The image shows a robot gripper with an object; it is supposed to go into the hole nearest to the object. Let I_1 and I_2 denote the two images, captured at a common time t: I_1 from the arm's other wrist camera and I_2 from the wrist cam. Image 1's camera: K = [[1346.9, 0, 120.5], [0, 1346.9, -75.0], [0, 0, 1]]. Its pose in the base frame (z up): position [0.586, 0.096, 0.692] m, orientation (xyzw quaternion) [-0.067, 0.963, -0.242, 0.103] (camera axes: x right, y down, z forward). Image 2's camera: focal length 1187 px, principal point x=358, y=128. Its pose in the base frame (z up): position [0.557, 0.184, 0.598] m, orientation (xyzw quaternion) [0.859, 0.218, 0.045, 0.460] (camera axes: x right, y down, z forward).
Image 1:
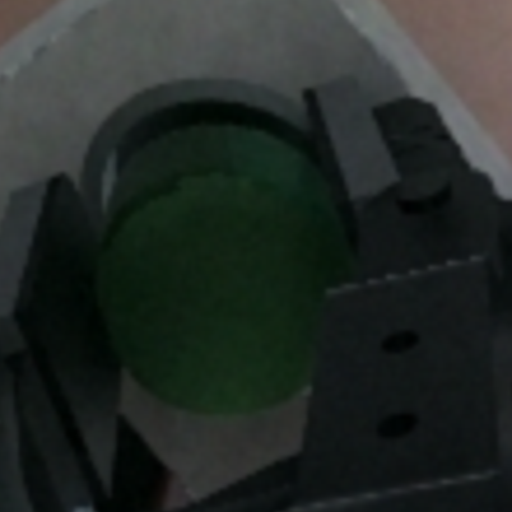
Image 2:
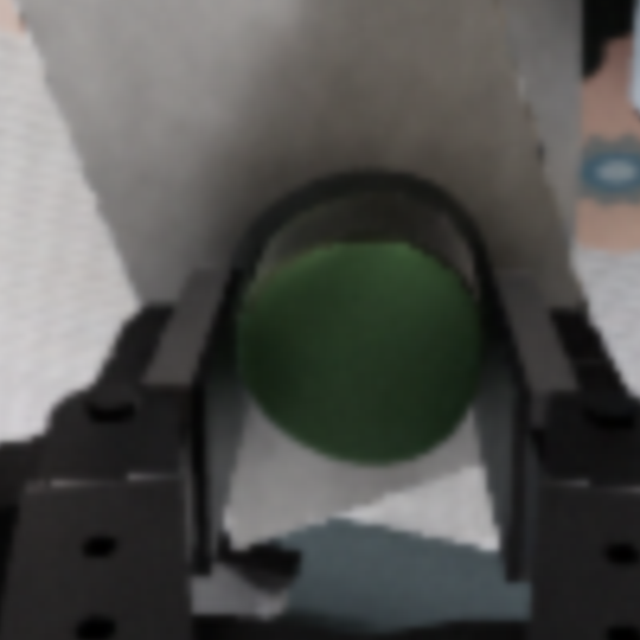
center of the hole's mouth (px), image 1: x=219, y=211
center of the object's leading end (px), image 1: x=219, y=234
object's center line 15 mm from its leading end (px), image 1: x=223, y=287
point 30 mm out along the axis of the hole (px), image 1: x=202, y=334
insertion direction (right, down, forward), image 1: [0.13, -0.23, 0.96]
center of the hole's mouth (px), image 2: x=362, y=298
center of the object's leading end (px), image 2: x=367, y=294
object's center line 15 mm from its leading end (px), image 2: x=366, y=343
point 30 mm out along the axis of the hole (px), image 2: x=385, y=401
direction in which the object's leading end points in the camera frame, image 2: [0.01, -0.26, 0.96]
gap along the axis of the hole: 2.8 mm
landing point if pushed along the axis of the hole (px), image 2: x=365, y=286
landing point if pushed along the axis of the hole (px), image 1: x=221, y=224
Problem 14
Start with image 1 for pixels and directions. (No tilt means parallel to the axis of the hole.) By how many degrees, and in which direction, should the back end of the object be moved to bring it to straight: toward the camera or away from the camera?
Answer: 3.5°, away from the camera
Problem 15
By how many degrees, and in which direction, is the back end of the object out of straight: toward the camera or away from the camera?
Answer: 3.5°, toward the camera
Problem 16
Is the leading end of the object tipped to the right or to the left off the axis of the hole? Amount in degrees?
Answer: left, 4.5°
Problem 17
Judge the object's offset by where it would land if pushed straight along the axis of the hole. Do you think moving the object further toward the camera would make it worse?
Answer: No
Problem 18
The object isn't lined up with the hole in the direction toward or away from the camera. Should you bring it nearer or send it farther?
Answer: Nearer
